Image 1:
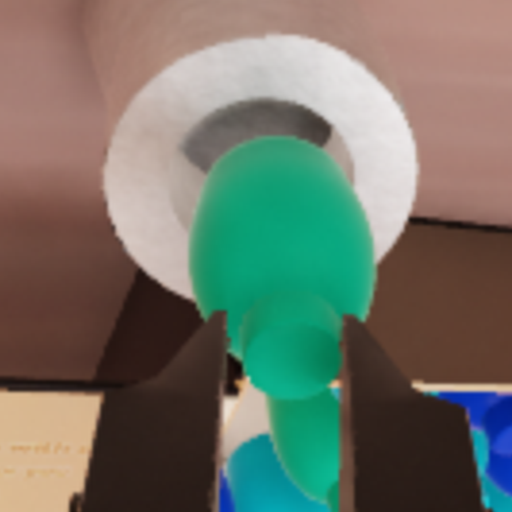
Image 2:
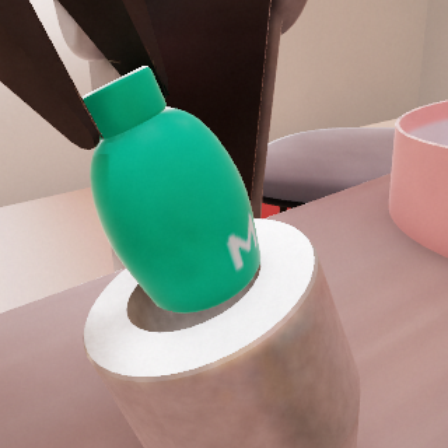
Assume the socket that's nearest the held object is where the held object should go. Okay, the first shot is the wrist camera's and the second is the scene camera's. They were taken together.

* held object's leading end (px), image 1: (275, 198)
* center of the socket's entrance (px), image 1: (261, 183)
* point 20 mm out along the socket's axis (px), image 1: (270, 254)
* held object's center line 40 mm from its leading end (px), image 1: (292, 358)
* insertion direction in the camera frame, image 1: [-0.13, -0.43, 0.89]
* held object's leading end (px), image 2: (206, 276)
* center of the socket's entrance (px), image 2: (191, 281)
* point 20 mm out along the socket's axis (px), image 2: (149, 195)
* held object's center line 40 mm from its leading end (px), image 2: (115, 86)
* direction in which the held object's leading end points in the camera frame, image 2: [0.42, 0.85, 0.32]
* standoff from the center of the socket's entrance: 0 mm
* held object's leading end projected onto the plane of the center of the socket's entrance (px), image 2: (206, 277)
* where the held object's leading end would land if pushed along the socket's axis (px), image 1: (274, 197)
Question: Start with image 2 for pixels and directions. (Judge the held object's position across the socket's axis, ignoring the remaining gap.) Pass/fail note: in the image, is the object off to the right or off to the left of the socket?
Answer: Off to the right
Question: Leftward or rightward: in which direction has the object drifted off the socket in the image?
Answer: Rightward
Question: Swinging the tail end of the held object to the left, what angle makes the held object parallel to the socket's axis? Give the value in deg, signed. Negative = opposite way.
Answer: -1
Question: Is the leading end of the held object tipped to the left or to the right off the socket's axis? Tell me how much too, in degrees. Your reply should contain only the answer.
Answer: right, 1°
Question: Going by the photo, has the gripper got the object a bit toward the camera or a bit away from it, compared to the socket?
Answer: A bit toward the camera, 1 mm.
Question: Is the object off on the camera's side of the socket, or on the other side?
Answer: the camera's side
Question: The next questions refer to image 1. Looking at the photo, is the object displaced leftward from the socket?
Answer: No
